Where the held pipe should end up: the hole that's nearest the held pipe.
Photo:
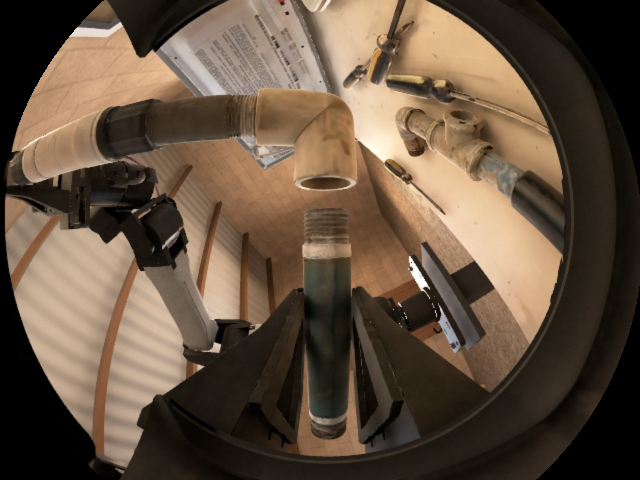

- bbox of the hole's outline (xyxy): [300, 177, 349, 189]
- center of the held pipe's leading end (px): (326, 211)
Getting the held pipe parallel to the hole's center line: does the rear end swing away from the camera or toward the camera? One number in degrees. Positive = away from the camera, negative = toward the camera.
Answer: 1
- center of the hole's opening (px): (325, 184)
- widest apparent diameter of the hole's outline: 49 px
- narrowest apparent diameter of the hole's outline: 12 px
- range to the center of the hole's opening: 9.7 cm
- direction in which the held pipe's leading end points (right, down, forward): [-0.02, -1.00, 0.01]
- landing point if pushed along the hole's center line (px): (325, 186)
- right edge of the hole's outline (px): (350, 183)
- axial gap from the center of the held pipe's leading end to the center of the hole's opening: 11.4 mm
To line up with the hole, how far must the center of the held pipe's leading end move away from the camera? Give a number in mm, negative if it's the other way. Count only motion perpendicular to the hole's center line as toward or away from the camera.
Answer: -3.6
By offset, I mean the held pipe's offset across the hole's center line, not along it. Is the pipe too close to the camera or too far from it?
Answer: Too far
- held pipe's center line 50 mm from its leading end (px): (327, 321)
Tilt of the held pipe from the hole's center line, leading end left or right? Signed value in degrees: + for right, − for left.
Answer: 0
